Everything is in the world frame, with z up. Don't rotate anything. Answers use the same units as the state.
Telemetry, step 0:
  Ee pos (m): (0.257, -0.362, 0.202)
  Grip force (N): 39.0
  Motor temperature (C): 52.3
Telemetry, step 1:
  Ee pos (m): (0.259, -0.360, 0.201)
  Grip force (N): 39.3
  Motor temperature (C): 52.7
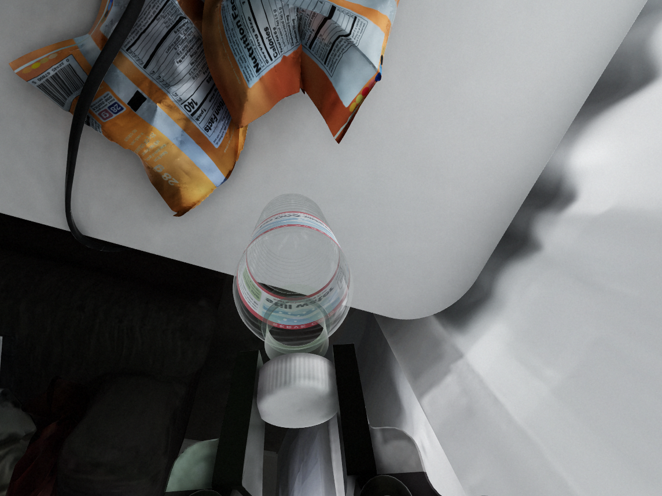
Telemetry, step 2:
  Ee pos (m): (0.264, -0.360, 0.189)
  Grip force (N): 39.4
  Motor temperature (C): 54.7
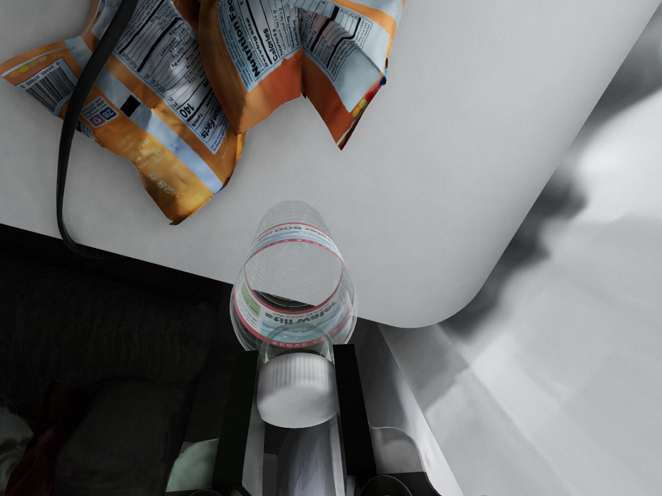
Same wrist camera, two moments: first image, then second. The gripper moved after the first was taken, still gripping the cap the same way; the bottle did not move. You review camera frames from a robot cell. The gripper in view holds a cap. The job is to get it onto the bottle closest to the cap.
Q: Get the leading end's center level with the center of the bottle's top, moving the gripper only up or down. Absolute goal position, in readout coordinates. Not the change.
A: (0.264, -0.360, 0.178)

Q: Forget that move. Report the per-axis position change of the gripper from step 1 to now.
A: (0.005, 0.000, -0.012)
